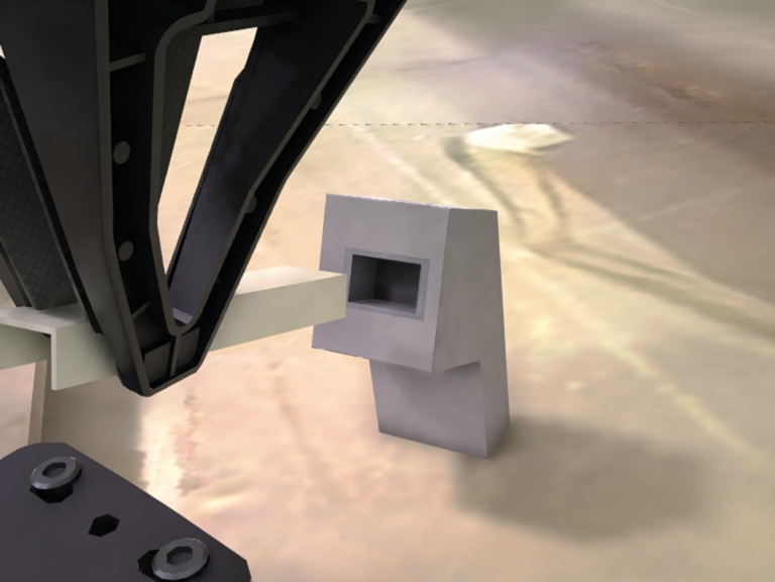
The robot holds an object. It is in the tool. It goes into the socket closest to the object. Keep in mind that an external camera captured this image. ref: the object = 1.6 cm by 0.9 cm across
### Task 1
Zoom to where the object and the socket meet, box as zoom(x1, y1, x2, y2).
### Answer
zoom(210, 120, 500, 410)
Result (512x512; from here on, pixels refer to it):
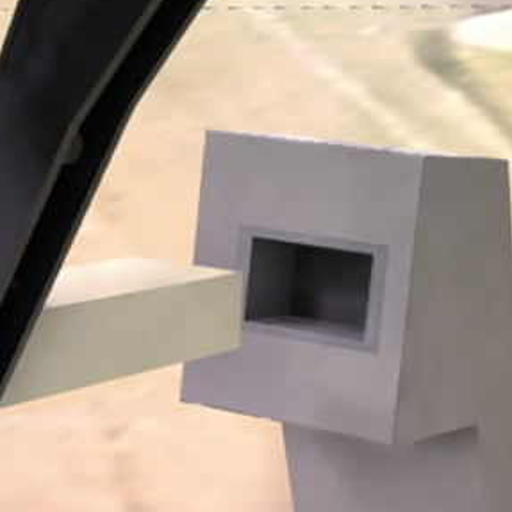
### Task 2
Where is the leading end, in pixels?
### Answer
(184,301)
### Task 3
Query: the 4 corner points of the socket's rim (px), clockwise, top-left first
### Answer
(252,236), (373,254), (363,341), (243,320)
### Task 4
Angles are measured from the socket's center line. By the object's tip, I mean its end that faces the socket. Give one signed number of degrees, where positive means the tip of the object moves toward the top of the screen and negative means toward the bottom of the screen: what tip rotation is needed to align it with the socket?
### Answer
-3.7
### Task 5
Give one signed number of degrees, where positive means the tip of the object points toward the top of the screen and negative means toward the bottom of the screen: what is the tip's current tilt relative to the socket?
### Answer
3.7
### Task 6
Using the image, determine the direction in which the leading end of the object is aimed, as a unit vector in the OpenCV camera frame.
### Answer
[0.51, -0.12, 0.85]
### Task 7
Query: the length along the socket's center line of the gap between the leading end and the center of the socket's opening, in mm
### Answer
29.5
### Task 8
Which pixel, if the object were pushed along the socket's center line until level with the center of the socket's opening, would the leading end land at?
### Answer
(306,290)
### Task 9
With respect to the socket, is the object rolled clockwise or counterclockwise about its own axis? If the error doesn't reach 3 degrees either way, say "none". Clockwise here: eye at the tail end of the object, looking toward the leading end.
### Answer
none
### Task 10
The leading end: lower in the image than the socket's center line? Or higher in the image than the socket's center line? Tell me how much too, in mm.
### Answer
0.4 mm lower
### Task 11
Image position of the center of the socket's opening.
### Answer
(307,288)
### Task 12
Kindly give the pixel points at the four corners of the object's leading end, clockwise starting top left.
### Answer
(131,256), (242,272), (239,347), (129,329)
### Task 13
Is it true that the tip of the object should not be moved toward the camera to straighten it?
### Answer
Yes
